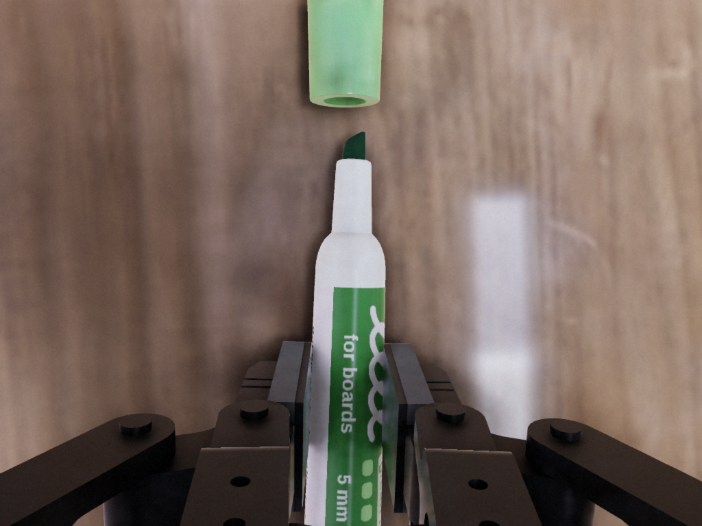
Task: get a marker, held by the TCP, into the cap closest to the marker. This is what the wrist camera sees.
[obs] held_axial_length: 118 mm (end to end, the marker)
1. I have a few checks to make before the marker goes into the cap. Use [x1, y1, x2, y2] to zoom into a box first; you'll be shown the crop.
[230, 80, 430, 280]
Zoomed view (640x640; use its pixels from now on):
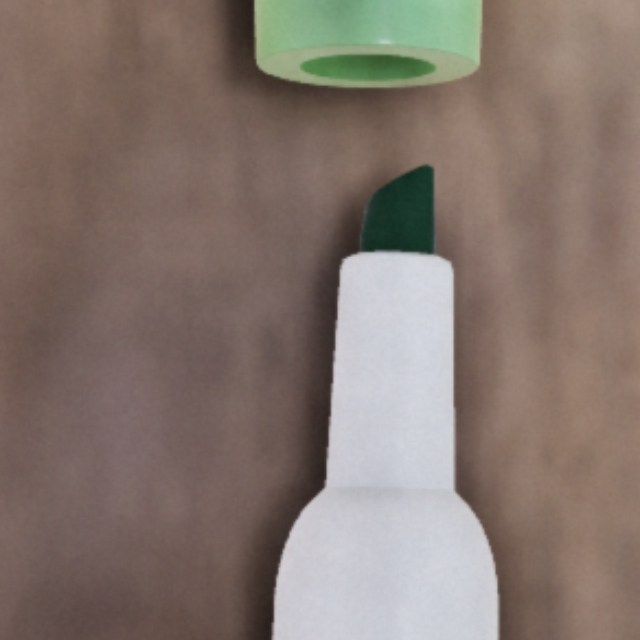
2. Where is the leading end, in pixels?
x=411, y=165
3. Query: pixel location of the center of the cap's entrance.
x=368, y=67
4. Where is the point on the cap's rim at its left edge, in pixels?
x=299, y=67
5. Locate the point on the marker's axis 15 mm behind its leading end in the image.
x=405, y=376
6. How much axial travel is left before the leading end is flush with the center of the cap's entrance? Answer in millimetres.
6.6 mm
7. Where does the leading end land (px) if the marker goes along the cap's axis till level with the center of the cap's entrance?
x=412, y=72
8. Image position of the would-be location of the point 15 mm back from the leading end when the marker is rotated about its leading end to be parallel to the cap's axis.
x=410, y=377
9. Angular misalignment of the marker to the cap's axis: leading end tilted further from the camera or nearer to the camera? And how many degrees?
1° further
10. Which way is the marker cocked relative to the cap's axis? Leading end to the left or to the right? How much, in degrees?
1° right
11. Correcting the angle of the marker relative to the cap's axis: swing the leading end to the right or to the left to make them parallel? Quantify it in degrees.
1° left
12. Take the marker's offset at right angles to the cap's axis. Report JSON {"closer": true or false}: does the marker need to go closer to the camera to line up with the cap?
{"closer": true}
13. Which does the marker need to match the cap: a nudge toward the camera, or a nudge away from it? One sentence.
It needs a nudge toward the camera.
